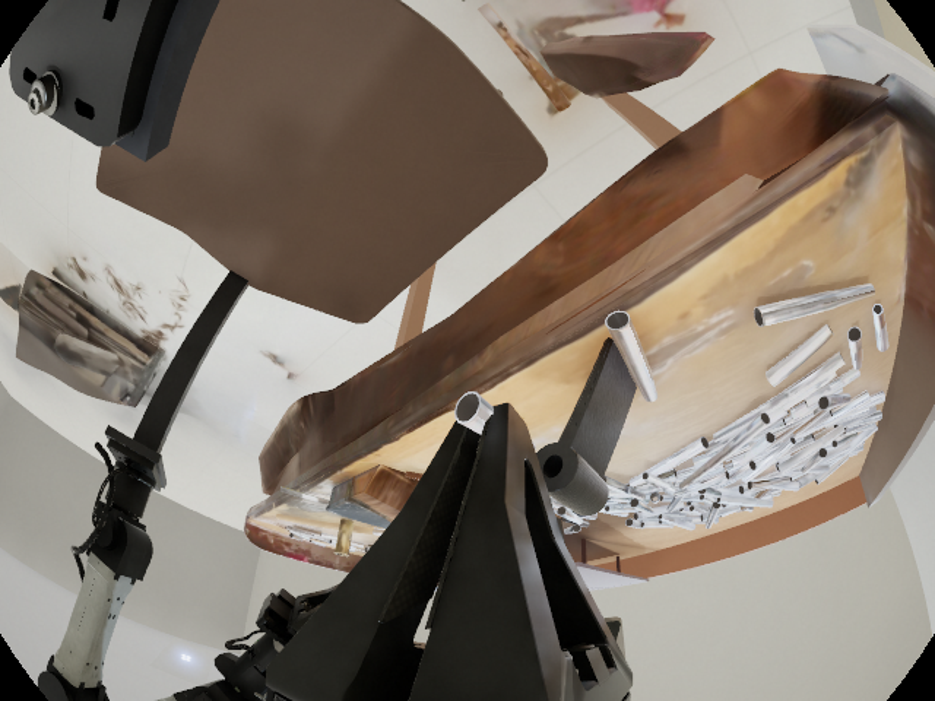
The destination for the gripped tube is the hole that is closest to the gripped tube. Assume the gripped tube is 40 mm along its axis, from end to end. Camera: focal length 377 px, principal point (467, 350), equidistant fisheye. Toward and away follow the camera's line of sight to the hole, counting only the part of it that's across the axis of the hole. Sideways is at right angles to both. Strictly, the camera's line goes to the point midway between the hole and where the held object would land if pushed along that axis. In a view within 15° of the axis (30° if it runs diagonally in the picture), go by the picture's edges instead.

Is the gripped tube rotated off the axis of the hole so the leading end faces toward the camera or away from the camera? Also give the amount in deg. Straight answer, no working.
Away, 10 degrees
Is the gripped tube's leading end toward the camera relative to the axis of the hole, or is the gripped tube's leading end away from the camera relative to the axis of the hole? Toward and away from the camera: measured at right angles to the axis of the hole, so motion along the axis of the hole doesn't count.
Away
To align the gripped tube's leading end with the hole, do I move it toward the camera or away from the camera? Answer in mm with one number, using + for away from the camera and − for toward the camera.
-4.7
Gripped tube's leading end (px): (528, 449)
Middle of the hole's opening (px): (552, 466)
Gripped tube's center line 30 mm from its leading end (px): (486, 420)
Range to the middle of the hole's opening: 12.9 cm
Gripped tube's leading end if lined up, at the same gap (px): (539, 455)
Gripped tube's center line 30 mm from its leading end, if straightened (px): (477, 407)
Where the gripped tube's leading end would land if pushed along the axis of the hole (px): (542, 461)
